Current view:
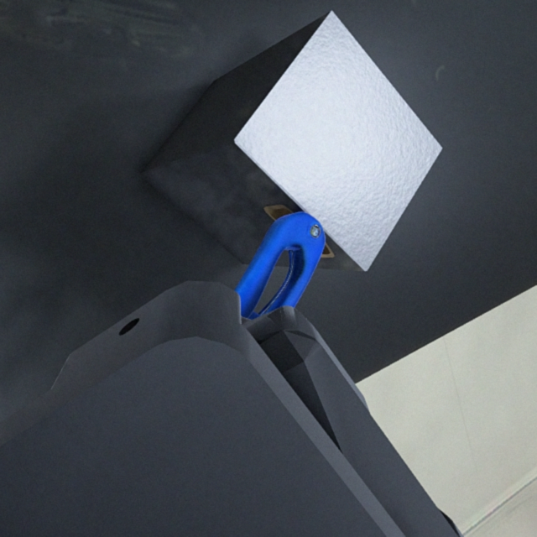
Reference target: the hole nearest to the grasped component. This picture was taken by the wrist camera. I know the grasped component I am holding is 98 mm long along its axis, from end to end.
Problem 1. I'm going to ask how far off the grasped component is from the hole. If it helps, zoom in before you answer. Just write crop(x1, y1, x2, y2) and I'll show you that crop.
crop(210, 100, 450, 340)
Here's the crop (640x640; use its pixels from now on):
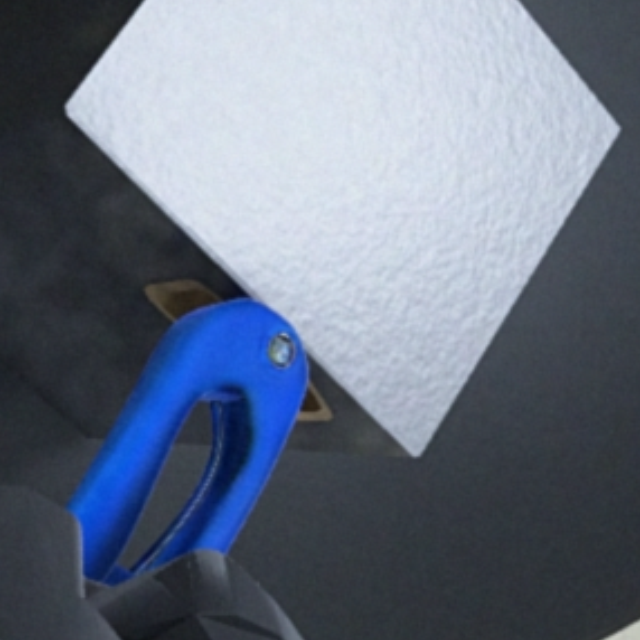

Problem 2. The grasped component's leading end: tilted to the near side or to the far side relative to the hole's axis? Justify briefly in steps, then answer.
If it were straight, the grasped component would be seen about 68° from end-on
It's seen about 61° from end-on
Its rear end leans 68 - 61 = 7° to the near side, so its leading end points to the far side
Final answer: Far side

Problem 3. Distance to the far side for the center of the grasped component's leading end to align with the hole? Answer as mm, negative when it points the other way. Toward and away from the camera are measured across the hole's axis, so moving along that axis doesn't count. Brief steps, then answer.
Leading end at (266, 319), hole at (244, 353)
Gap along the axis ≈ 0.9 mm
Pushed straight in, it lands at (270, 313)
Its miss has a component of 47.0 px to the near side
Scale that way ≈ 3.07 px/mm
Offset = 47.0 / 3.07 = 15.3 mm
Final answer: 15.3

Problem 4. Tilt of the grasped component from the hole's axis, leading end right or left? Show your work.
Leading end at (266, 319)
30 mm back along its center line: (147, 530)
If it were straight, that would be at (126, 527)
The difference has a component of 18.5 px right
At about 9.06 px/mm, that's 18.5 / 9.06 = 2.0 mm
Its rear end leans asin(2.0 / 30) = 4° that way, so its leading end points left
Final answer: Left

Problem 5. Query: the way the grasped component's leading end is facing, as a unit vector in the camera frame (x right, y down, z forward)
[0.46, -0.80, 0.38]

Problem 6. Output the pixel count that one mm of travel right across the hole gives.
7.9

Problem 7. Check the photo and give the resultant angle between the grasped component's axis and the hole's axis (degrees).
7°
